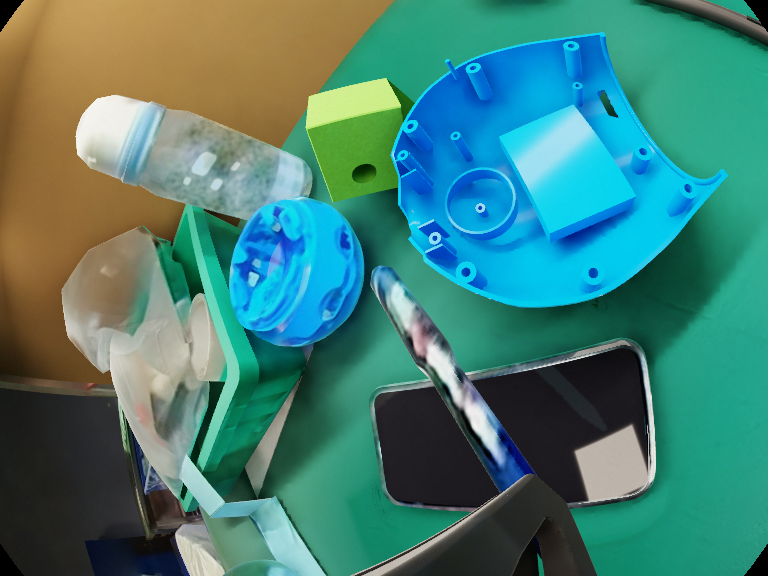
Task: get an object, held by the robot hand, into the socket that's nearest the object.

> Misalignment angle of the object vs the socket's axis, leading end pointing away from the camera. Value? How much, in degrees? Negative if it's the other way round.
14
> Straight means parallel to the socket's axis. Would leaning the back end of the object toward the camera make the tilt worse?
Yes
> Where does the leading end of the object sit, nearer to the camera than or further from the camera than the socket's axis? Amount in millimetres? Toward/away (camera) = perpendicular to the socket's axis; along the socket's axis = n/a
Nearer, 1.1 mm
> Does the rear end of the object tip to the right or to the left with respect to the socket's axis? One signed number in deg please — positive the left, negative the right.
-15
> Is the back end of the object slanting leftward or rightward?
It slants rightward.
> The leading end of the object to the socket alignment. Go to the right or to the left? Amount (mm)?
Right, 2.3 mm
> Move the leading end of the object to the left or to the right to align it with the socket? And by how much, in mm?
Right, 2.3 mm
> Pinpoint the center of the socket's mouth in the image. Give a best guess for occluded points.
(364,173)
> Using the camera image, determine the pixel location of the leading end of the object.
(377,270)
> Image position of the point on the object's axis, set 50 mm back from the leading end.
(432,353)
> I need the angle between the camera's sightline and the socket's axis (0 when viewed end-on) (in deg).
35°
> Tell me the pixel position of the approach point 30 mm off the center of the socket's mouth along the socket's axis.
(370,205)
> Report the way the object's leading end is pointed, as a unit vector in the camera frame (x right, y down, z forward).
[-0.38, -0.58, 0.72]
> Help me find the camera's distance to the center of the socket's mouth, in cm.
19.4 cm
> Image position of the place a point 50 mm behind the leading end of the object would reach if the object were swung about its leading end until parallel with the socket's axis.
(397,381)
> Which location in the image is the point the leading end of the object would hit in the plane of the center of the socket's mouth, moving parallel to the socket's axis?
(360,173)
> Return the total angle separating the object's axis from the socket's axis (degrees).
21°
